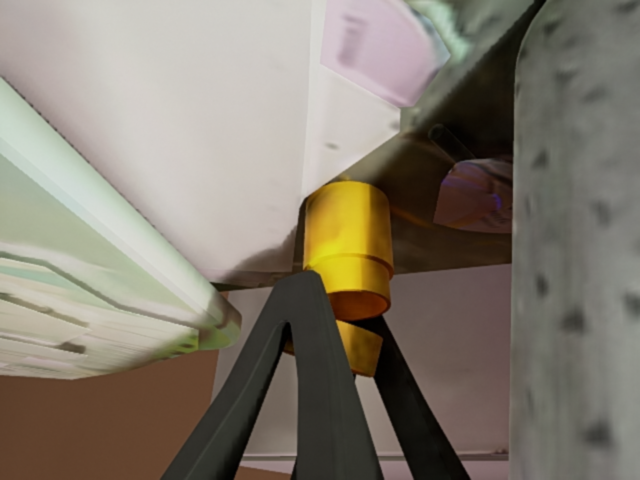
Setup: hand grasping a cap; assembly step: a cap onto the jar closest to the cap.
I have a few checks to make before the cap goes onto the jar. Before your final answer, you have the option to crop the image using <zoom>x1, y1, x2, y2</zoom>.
<zoom>270, 220, 460, 410</zoom>
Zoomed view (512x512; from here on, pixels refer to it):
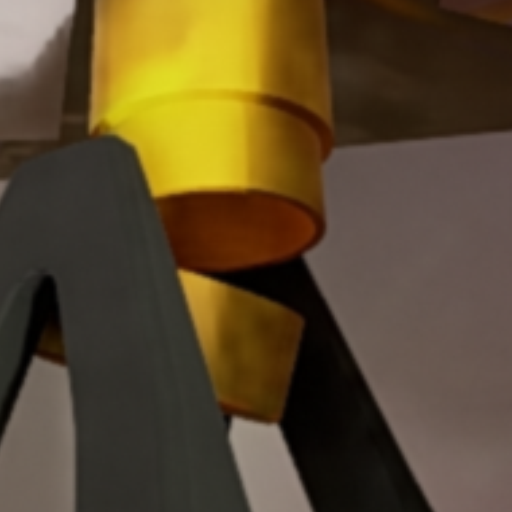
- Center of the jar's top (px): x=211, y=232
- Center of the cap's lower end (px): x=176, y=286
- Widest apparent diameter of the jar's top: 229 px
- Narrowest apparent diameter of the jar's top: 86 px
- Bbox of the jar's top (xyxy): [98, 185, 327, 271]
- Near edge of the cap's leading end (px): x=166, y=265
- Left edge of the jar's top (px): x=97, y=231
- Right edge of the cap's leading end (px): x=304, y=322
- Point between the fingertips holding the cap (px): x=160, y=195
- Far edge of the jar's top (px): x=210, y=271
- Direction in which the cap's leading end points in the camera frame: [0.27, -0.92, 0.29]
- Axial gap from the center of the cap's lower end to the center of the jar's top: 5 mm
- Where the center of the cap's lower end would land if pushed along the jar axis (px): x=176, y=244

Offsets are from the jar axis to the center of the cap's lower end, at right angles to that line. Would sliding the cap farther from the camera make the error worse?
Yes

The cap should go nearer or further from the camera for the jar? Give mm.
Nearer, 4 mm.

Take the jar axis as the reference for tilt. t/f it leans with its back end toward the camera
false

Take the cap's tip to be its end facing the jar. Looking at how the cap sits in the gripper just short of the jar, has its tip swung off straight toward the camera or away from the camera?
Its tip has swung 12° toward the camera.

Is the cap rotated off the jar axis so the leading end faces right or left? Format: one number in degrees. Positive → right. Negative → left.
15

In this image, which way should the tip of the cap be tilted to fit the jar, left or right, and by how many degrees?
Left, 15 degrees
